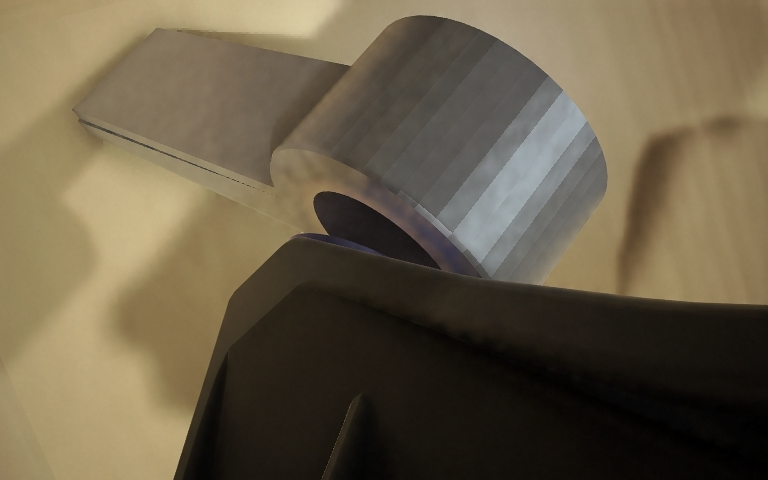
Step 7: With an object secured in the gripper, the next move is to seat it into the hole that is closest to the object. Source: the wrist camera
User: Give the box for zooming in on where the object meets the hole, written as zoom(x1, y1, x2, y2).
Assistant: zoom(200, 90, 510, 400)
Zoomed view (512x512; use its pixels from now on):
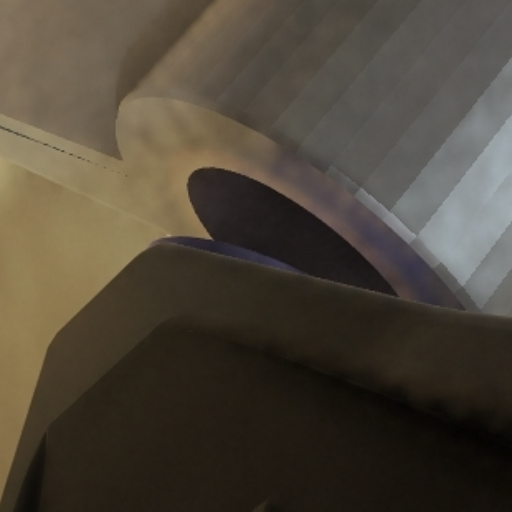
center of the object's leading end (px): [265, 302]
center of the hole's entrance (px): [300, 268]
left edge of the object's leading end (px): [145, 247]
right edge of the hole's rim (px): [413, 359]
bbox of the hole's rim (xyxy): [187, 167, 420, 362]
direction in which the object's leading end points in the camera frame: [0.37, -0.86, 0.35]
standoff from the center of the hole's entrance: 4.4 mm
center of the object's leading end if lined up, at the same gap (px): [263, 314]
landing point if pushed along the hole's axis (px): [304, 255]
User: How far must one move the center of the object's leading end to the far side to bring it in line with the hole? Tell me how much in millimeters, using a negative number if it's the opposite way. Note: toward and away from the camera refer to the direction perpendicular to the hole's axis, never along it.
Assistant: 2.7
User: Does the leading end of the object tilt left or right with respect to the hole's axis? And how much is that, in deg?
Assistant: left, 15°
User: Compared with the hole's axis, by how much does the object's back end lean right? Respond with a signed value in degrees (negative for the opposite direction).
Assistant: 15
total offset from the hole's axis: 2.8 mm
